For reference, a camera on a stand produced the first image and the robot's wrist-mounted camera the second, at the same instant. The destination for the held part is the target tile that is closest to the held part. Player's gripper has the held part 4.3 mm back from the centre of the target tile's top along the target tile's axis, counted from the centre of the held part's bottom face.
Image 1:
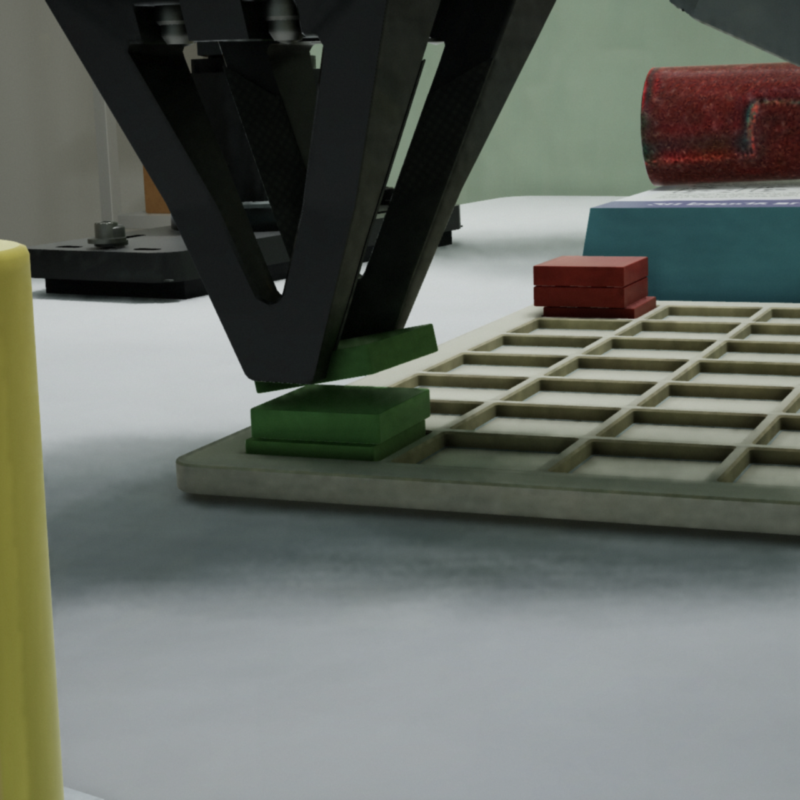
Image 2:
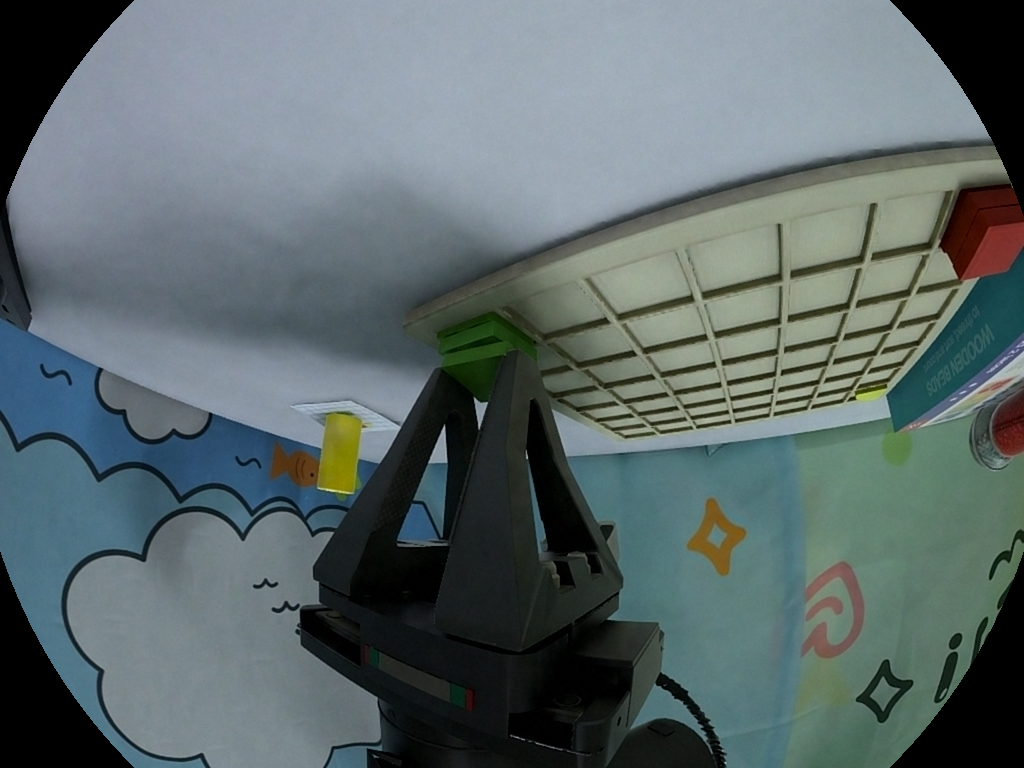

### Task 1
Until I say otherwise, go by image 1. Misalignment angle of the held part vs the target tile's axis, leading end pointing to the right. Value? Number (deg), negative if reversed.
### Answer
9.8
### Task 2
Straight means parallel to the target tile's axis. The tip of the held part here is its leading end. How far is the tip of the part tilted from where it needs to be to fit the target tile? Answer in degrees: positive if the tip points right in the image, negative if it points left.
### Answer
+9.8°
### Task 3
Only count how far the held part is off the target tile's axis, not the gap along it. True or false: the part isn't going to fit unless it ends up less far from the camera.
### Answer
True
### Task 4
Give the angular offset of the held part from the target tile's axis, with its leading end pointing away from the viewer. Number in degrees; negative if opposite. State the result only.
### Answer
-5.6
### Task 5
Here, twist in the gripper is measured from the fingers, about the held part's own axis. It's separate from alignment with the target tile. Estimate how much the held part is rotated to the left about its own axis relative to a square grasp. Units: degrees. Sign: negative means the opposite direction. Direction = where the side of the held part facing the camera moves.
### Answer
1.8
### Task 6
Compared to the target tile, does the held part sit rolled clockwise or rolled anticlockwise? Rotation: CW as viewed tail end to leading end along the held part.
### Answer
Clockwise
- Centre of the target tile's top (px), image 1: [341, 398]
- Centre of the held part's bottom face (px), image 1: [348, 372]
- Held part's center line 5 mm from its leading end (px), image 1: [343, 345]
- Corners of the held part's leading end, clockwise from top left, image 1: [255, 394], [327, 370], [439, 351], [372, 374]
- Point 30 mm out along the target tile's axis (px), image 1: [334, 233]
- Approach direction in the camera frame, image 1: [0.04, 0.98, 0.19]
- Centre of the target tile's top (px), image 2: [487, 358]
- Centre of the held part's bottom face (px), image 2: [494, 368]
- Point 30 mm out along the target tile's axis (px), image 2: [481, 443]
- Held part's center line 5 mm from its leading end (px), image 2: [491, 380]
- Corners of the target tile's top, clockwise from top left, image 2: [436, 353], [492, 334], [538, 363], [483, 376]
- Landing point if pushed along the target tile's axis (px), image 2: [494, 356]
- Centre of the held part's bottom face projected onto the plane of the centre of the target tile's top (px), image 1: [349, 395]
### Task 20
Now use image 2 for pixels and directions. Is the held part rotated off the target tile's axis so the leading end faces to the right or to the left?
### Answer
Right
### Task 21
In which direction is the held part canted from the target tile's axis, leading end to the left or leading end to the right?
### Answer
Right
